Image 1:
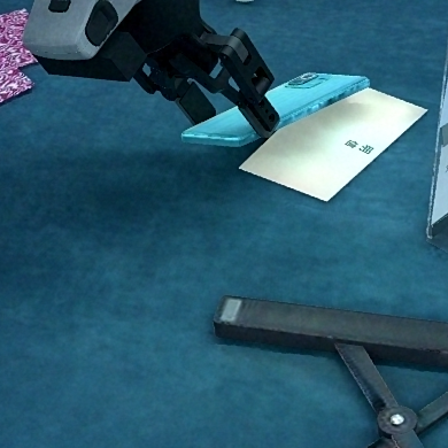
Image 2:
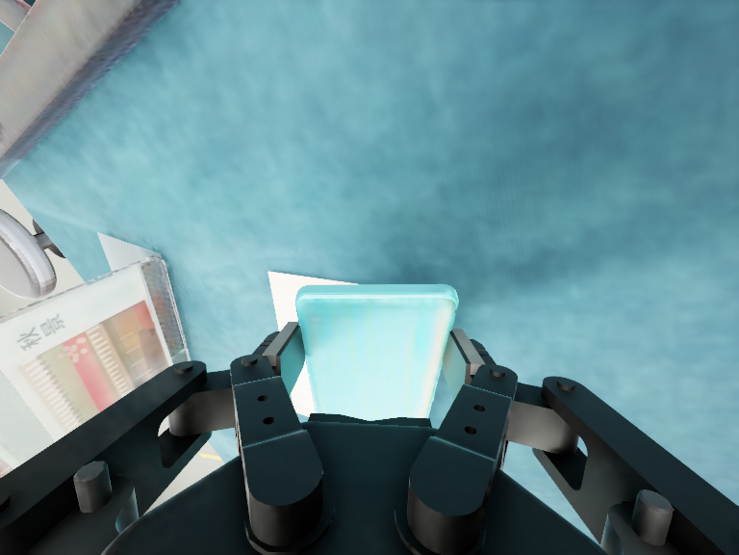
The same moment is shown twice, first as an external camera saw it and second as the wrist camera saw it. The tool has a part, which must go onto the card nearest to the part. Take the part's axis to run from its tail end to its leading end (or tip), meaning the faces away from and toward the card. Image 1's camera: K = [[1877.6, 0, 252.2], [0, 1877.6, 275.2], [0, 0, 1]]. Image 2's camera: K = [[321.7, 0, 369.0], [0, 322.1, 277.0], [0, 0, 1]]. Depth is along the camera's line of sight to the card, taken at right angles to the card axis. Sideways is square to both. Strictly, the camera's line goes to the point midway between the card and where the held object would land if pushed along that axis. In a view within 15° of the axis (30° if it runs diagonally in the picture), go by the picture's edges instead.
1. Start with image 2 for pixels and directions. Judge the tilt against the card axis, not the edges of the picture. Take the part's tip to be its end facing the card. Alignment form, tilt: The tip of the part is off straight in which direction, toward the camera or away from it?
The tip is off straight by 6° toward the camera.
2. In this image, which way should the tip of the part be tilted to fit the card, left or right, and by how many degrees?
Right, 21 degrees
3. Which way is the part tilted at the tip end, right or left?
Left
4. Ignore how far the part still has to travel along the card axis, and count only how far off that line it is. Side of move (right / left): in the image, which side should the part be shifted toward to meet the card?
Left
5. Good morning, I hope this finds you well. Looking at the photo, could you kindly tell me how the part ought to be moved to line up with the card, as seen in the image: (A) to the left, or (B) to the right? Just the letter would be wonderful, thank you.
A
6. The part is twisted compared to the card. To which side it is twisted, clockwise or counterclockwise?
Clockwise
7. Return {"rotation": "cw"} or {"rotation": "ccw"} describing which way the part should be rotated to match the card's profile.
{"rotation": "ccw"}
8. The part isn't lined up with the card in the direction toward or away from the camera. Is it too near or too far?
Too near
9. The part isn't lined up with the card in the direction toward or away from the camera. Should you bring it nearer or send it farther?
Farther
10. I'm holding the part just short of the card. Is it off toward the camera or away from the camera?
It's off toward the camera.
